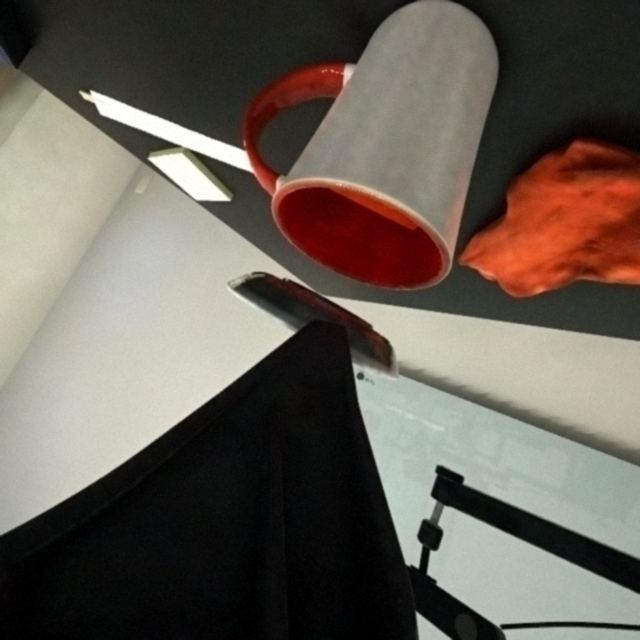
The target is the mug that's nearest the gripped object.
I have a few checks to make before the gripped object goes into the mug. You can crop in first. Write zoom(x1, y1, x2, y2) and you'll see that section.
zoom(220, 90, 520, 390)
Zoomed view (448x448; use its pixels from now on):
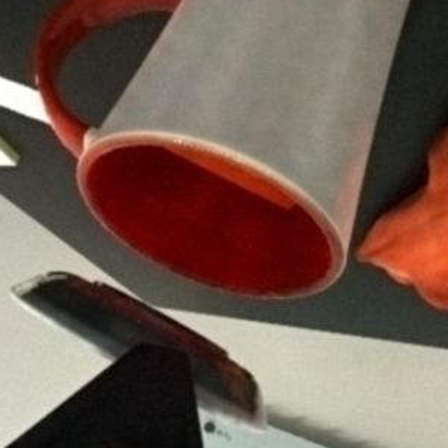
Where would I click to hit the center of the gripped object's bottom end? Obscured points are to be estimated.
[162, 317]
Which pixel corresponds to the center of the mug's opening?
[201, 236]
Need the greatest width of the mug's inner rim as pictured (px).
260
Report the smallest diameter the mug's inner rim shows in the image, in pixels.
118
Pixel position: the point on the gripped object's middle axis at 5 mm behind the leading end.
[154, 331]
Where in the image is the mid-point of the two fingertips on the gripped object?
[154, 356]
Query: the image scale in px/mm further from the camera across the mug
1.3
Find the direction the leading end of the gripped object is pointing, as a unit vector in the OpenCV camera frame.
[0.48, -0.87, -0.02]
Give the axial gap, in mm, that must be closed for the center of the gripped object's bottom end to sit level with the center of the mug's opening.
31.6 mm
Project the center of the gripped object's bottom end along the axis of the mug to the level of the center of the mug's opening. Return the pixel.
[199, 229]
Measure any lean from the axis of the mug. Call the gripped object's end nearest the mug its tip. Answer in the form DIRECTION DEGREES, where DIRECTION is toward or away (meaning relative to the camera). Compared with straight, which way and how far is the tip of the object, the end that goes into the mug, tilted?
toward 12
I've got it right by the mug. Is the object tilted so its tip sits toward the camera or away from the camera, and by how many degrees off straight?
Tip toward the camera, 12°
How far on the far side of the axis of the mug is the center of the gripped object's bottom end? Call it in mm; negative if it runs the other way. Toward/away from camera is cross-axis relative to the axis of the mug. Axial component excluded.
-4.2
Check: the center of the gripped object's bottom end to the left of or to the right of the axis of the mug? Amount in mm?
1.5 mm left
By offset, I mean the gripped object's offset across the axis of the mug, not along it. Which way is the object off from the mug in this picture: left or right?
left
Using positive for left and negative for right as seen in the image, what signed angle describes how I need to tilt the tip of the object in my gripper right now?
6°
